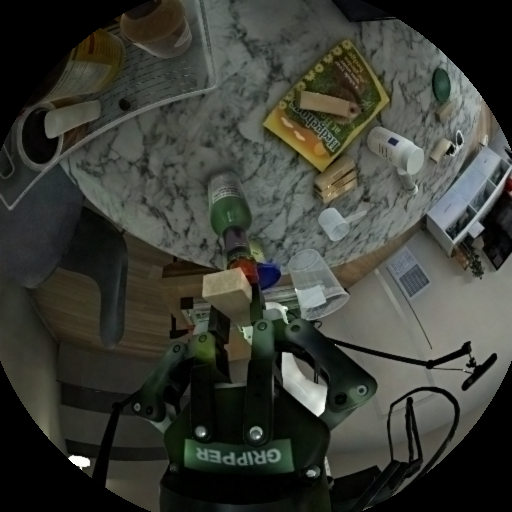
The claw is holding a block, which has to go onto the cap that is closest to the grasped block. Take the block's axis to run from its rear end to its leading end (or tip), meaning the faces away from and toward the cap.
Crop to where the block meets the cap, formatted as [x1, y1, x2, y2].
[170, 240, 280, 350]
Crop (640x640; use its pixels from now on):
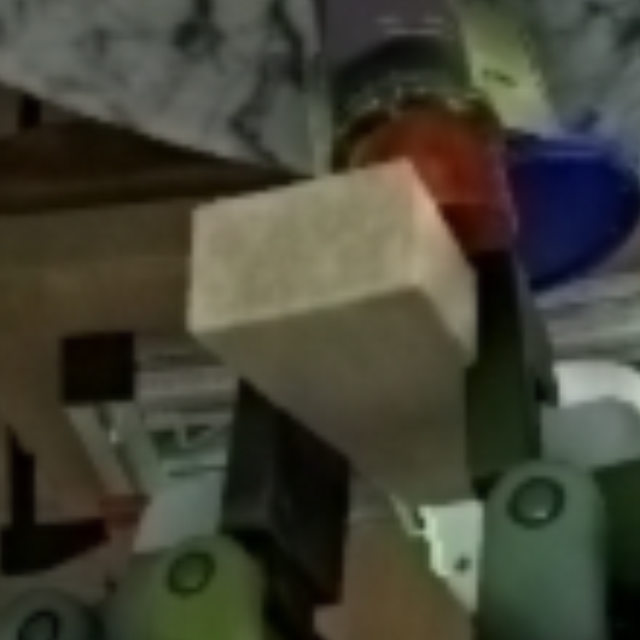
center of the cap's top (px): (441, 248)
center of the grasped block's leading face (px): (403, 318)
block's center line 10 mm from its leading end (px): (410, 387)
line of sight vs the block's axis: 64°
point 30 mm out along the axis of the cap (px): (488, 436)
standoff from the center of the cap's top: 12.5 mm
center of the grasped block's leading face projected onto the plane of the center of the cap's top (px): (387, 242)
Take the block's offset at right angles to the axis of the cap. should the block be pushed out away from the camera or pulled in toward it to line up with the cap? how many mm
pushed out away from the camera, 4.7 mm
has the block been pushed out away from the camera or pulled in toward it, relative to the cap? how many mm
pulled in toward the camera, 4.7 mm
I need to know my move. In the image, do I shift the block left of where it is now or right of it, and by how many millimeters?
Right of it, 7.3 mm
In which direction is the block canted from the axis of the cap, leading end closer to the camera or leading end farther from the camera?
closer
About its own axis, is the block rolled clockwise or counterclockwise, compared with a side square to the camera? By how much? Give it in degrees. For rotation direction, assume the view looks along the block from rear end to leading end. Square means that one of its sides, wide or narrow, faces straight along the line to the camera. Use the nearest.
15° counterclockwise
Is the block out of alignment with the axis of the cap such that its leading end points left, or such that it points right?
right
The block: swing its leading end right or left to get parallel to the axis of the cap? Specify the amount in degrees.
6° left
